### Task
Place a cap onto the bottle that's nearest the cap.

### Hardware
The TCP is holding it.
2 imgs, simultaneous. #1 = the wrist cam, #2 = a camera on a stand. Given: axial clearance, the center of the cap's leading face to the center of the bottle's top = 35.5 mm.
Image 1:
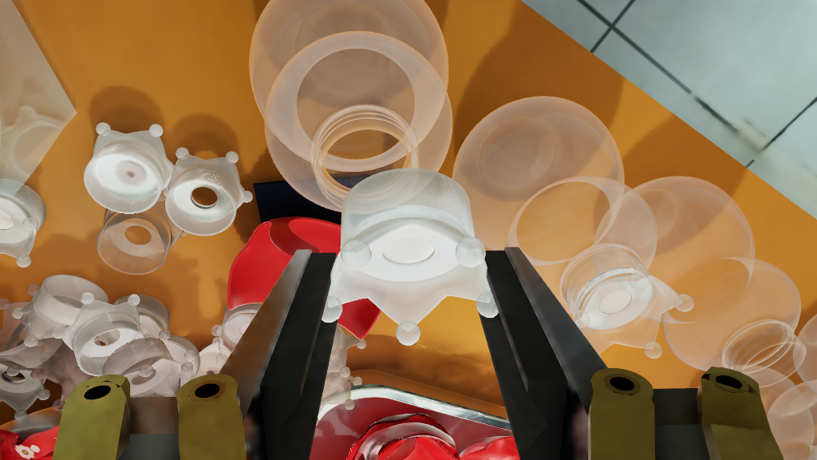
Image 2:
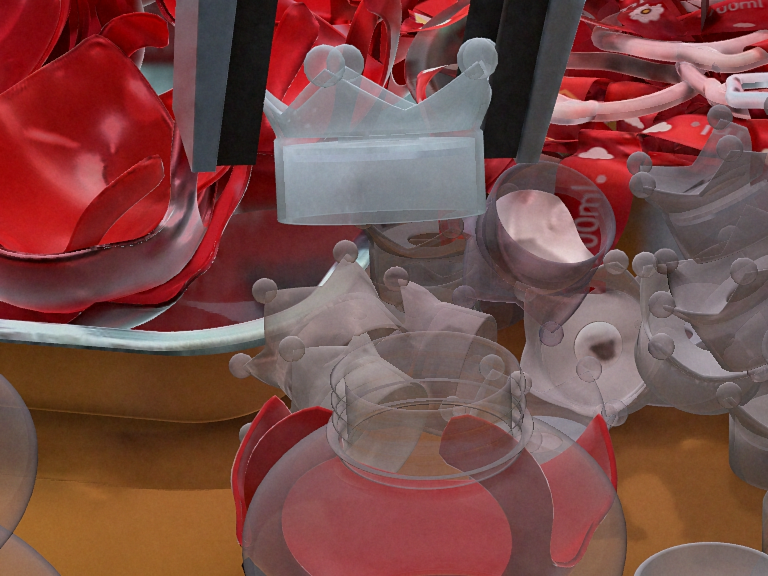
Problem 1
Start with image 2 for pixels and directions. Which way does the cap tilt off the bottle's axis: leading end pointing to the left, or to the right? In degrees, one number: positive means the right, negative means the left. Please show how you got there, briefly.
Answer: Leading end at [382, 217]
30 mm back along its center line: [374, 54]
If it were straight, that would be at [374, 64]
The difference has a component of 0.1 px to the left
At about 5.49 px/mm, that's 0.1 / 5.49 = 0.0 mm
Its back end leans asin(0.0 / 30) = 0° that way
Answer: 0

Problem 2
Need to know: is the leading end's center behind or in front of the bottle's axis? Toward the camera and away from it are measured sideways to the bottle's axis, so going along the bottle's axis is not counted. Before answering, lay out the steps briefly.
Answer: Image 2: leading end at [382, 217], bottle at [425, 369]
Image 1: leading end at [405, 211], bottle at [368, 172]
Let g be the gap along the axis, d the offset away from image 2's camera, and s the offset to the right in image 2
s ≈ -7.0 mm
In image 2 it looks 28.5 mm out along the axis: 0.89 g + 0.45 d = 28.5
In image 1 it looks 13.3 mm out along the axis: 0.48 g + 0.82 d - 0.31 s = 13.3
Solving: g = 35.7 mm, d = -7.3 mm
Answer: in front

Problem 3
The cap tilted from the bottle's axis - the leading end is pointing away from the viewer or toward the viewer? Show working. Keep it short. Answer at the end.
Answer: If it were straight, the cap would be seen about 67° from end-on
It's seen about 86° from end-on
Its back end leans 86 - 67 = 19° away from the viewer, so its leading end points toward the viewer
Answer: toward
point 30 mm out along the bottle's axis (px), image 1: [376, 218]
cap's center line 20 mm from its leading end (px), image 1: [409, 267]
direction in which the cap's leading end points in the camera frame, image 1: [-0.05, -0.80, 0.60]
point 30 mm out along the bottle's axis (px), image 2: [419, 227]
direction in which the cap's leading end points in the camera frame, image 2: [0.04, 0.99, 0.09]
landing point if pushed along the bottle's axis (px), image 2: [390, 388]
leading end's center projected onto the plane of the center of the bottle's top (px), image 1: [392, 157]

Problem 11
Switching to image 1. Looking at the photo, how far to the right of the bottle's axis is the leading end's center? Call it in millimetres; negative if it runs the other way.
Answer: 9.3
